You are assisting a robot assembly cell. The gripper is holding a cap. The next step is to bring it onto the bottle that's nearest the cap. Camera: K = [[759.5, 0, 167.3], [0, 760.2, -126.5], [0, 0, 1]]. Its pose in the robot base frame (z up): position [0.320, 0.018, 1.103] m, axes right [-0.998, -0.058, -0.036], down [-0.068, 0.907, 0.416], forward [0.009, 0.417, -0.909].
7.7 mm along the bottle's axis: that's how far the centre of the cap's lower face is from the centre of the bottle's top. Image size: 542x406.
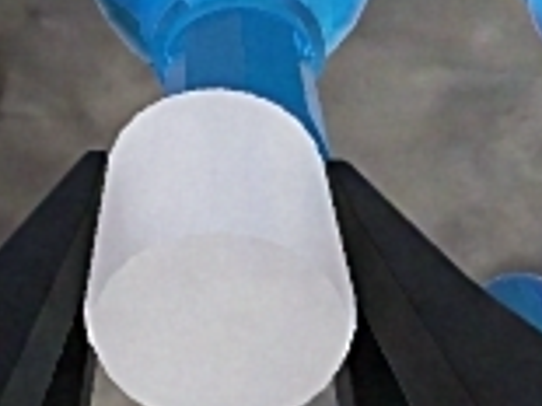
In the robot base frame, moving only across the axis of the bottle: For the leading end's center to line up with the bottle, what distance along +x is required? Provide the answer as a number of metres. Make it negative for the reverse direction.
-0.0051
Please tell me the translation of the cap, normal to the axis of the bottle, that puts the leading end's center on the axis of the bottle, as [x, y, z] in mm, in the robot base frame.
[-5.1, 2.5, 0.0]
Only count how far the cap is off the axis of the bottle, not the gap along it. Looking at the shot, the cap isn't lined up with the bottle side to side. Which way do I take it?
Right
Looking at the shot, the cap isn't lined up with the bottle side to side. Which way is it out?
Left
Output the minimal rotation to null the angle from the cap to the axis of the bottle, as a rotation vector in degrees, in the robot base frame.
[-6, 0, 0]
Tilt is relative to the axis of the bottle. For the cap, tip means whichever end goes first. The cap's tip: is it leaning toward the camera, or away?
away
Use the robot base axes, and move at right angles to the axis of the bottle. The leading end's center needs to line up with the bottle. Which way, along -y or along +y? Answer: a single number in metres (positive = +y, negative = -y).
+0.0025
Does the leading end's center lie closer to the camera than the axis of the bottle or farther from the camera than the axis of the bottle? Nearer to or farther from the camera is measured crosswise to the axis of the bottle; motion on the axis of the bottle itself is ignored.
closer
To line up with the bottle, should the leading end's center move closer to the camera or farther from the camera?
farther
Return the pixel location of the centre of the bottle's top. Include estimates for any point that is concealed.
(245, 157)
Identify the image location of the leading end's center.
(214, 182)
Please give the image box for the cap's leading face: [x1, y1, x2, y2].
[105, 88, 324, 268]
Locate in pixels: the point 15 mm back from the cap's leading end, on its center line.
(217, 268)
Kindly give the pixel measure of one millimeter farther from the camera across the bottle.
5.0
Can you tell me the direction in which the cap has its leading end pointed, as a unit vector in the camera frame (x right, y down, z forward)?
[0.04, -0.32, 0.95]
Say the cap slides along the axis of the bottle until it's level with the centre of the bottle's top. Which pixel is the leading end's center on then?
(213, 142)
